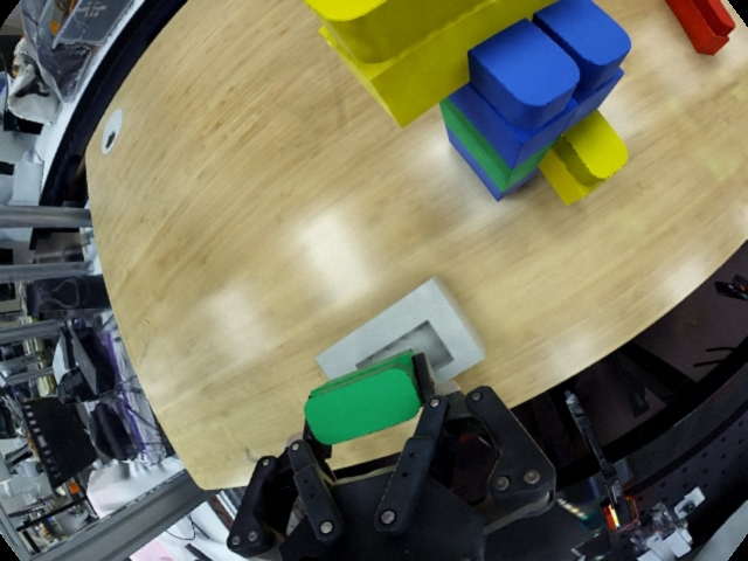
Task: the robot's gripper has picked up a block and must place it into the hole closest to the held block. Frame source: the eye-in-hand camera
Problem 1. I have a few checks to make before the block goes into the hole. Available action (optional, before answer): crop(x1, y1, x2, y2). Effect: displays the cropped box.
crop(270, 240, 530, 500)
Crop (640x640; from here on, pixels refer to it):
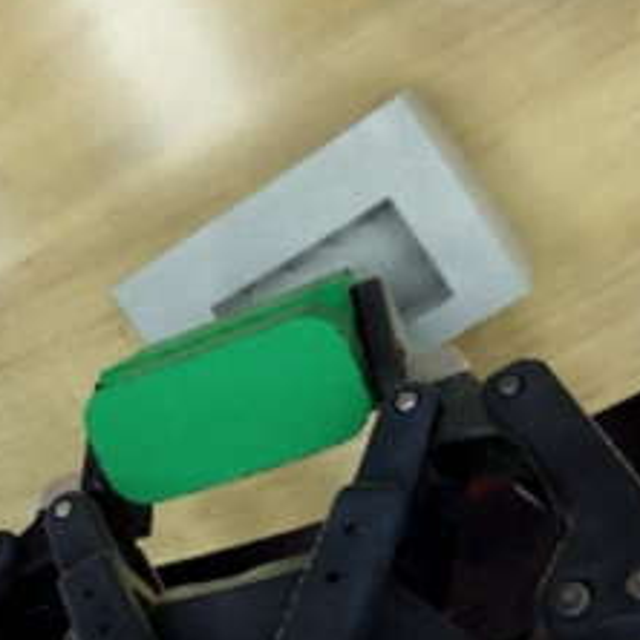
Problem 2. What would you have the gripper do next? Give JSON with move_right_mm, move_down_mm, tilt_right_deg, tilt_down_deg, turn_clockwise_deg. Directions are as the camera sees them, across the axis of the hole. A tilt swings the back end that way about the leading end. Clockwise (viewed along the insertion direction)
{"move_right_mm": 12.7, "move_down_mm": -11.8, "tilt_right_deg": -8, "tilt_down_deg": 12, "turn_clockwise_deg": -10}
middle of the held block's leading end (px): (266, 359)
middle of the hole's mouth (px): (327, 303)
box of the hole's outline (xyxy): [209, 195, 455, 397]
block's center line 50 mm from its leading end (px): (228, 406)
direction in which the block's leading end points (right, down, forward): [0.17, 0.12, 0.98]
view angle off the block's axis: 15 deg
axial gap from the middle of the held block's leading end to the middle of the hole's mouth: 18 mm
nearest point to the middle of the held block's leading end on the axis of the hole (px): (312, 325)
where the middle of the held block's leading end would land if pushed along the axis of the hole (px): (284, 336)
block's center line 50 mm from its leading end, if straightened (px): (197, 445)
